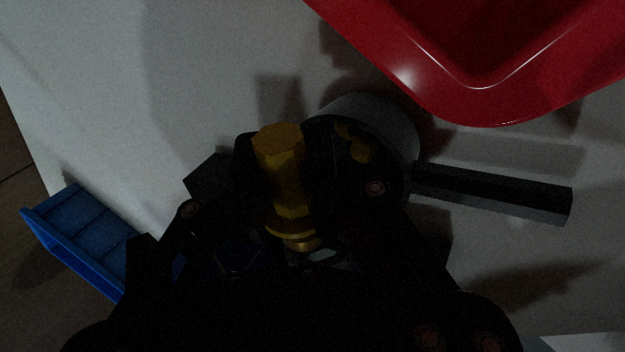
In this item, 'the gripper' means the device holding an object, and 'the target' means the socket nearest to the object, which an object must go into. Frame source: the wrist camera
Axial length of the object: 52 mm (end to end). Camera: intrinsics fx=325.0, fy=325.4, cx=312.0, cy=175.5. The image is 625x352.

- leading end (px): (305, 236)
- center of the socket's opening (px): (317, 239)
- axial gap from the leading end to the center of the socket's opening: 3.9 mm
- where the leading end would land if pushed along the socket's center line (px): (307, 242)
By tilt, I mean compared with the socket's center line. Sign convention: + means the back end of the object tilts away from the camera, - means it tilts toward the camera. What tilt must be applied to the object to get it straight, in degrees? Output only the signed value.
+6.2
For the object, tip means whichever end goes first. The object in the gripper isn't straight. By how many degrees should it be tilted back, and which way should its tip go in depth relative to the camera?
6.2°, tip toward the camera
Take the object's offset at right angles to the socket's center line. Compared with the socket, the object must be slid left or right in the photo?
Right
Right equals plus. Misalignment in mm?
-4.4 mm
